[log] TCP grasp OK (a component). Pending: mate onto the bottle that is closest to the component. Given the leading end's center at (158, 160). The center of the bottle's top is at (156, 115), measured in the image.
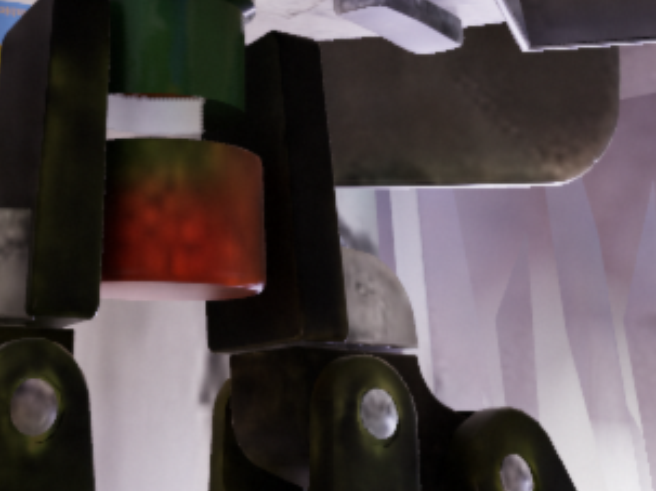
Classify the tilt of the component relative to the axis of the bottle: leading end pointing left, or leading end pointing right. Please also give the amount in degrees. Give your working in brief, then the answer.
Leading end at (158, 160)
10 mm back along its center line: (157, 244)
If it were straight, that would be at (156, 245)
The difference has a component of 1.3 px right
At about 8.3 px/mm, that's 1.3 / 8.3 = 0.2 mm
Its rear end leans asin(0.2 / 10) = 1° that way, so its leading end points left
=> left, 1°
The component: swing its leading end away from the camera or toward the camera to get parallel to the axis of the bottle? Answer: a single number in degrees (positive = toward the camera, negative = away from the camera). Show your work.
If it were straight, the component would be seen about 80° from end-on
It's seen about 78° from end-on
Its rear end leans 80 - 78 = 2° toward the camera, so its leading end points away from the camera
=> 2
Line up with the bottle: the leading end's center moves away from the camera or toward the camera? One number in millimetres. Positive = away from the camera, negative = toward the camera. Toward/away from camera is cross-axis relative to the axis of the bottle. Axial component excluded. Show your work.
Leading end at (158, 160), bottle at (156, 115)
Gap along the axis ≈ 5.2 mm
Pushed straight on, it lands at (159, 118)
Its miss has a component of 2.9 px away from the camera
Scale that way ≈ 1.76 px/mm
Offset = 2.9 / 1.76 = 1.6 mm
=> -1.6
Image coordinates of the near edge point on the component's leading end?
(159, 135)
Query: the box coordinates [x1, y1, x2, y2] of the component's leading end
[55, 135, 262, 181]
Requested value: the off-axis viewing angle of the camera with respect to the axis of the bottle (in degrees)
77°
